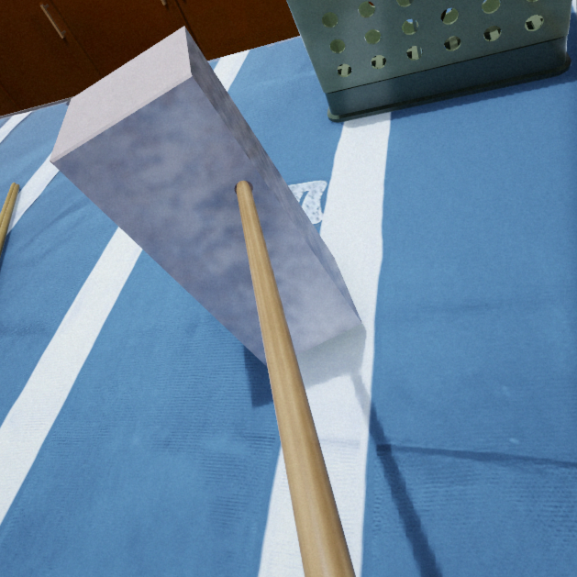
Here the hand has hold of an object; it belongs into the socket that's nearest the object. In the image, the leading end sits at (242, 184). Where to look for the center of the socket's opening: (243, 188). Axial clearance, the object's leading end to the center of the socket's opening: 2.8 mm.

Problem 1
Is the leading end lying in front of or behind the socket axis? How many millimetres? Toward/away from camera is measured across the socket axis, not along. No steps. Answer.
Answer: in front, 3 mm
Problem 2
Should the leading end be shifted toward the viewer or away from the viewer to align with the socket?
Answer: away
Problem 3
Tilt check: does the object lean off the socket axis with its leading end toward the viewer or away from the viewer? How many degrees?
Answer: away, 4°
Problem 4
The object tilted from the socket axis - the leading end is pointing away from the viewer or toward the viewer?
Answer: away
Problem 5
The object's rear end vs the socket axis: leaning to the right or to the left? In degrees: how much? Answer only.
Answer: left, 1°
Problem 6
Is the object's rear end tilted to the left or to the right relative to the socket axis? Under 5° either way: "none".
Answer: none
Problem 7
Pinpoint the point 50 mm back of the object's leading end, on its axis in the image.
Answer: (273, 322)
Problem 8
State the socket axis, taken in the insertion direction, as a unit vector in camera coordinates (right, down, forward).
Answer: [-0.20, -0.62, 0.76]
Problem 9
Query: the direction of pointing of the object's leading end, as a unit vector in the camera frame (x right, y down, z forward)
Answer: [-0.18, -0.57, 0.80]
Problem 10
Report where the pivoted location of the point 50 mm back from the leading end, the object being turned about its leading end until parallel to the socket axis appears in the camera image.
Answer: (279, 333)
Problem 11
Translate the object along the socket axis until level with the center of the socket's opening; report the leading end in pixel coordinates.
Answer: (241, 178)
